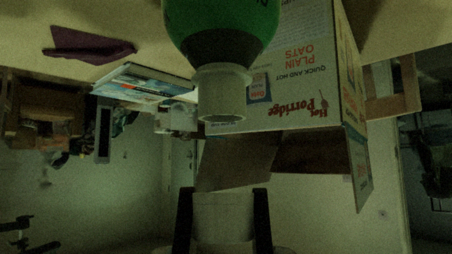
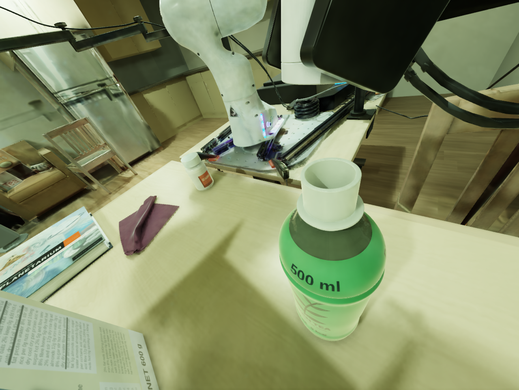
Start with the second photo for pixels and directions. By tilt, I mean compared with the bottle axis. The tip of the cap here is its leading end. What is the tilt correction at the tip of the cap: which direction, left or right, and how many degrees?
Right, 6.2°
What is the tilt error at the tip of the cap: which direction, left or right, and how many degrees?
Left, 6.2°
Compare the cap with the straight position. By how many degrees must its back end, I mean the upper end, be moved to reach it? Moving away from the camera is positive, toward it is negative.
-3.9°
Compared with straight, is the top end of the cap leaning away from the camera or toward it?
Away
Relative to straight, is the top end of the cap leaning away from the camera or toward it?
It leans 3.9 degrees away from the camera.
